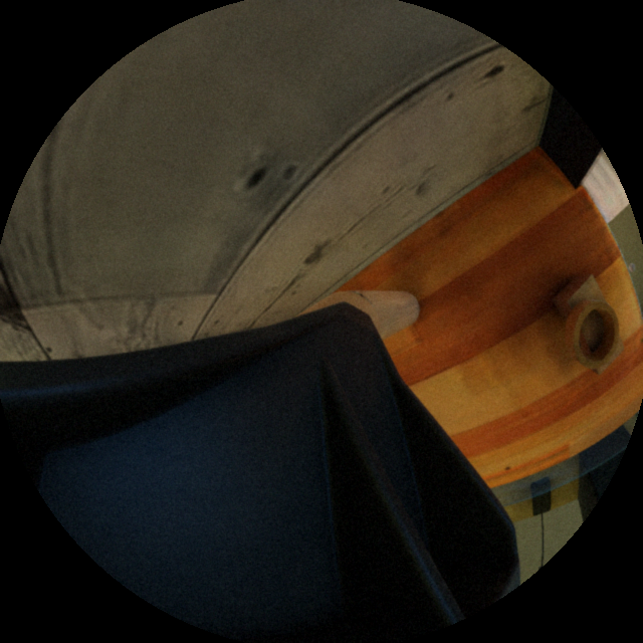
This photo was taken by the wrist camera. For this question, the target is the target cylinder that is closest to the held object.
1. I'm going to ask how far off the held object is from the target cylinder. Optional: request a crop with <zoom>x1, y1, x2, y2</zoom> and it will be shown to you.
<zoom>290, 250, 420, 380</zoom>
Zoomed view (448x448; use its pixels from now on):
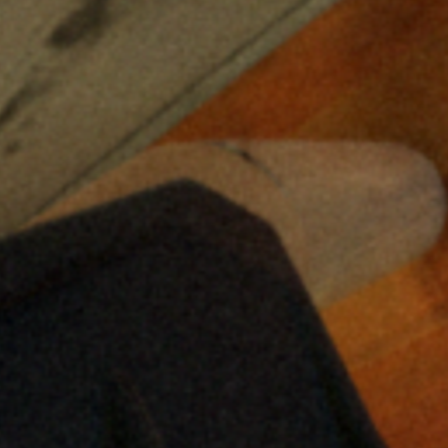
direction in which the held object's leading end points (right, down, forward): [0.42, -0.34, 0.84]
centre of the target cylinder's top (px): [201, 249]
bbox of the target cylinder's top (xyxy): [113, 140, 302, 356]
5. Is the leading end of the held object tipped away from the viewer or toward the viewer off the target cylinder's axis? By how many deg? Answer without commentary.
7° away
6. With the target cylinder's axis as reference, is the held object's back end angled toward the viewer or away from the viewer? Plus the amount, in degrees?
7° toward
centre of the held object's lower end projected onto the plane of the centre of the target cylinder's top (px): [223, 247]
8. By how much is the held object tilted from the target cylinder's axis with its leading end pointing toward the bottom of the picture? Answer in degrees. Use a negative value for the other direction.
-15
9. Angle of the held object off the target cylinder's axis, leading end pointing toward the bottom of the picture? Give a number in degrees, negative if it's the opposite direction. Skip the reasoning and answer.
-15
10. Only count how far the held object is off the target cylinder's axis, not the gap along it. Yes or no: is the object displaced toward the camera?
Yes
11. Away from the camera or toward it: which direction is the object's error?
Toward the camera.
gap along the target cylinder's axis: 7.5 mm
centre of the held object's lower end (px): [195, 254]
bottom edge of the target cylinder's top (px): [226, 356]
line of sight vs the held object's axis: 28°
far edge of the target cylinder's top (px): [116, 270]
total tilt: 16°
